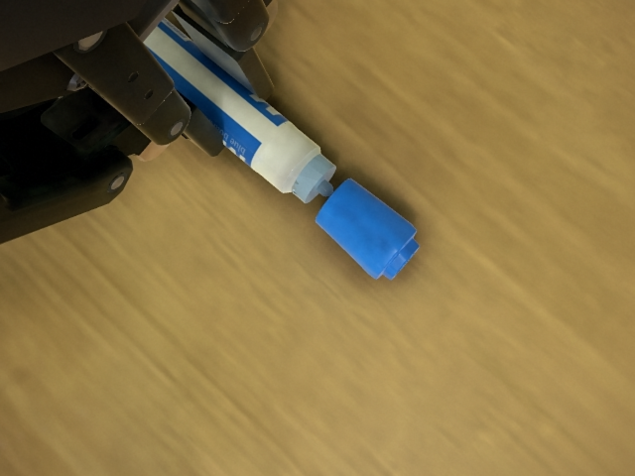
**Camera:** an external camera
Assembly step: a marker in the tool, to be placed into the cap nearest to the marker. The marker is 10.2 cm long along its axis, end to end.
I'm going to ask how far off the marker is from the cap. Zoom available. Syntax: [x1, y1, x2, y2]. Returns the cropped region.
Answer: [200, 100, 400, 300]
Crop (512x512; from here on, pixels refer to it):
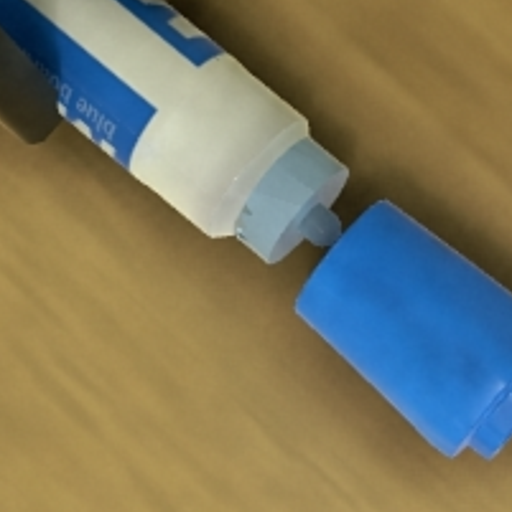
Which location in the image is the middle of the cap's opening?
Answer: (340,255)
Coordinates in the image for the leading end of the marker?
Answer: (336,239)
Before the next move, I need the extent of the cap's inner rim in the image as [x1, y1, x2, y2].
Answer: [298, 205, 381, 303]
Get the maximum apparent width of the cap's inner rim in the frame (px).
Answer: 127 px
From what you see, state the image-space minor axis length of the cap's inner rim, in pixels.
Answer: 19 px
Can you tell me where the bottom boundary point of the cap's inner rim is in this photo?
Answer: (298,304)
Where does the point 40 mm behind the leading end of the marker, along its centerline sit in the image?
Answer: (69,18)
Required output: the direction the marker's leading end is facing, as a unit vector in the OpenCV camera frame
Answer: [0.75, 0.64, -0.14]
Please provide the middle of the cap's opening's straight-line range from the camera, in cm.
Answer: 20.5 cm
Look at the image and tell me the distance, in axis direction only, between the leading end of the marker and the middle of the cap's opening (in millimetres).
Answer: 1.5 mm
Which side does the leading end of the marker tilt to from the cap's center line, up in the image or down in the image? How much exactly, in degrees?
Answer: Down, 0.1°
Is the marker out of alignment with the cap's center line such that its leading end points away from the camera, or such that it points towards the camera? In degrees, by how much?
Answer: Towards, 0.4°
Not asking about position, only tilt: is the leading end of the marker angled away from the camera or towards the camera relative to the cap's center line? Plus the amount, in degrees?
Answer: Towards, 0.4°
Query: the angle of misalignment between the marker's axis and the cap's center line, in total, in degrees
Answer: 0.4°
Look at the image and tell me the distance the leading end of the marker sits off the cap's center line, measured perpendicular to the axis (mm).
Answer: 1.5 mm
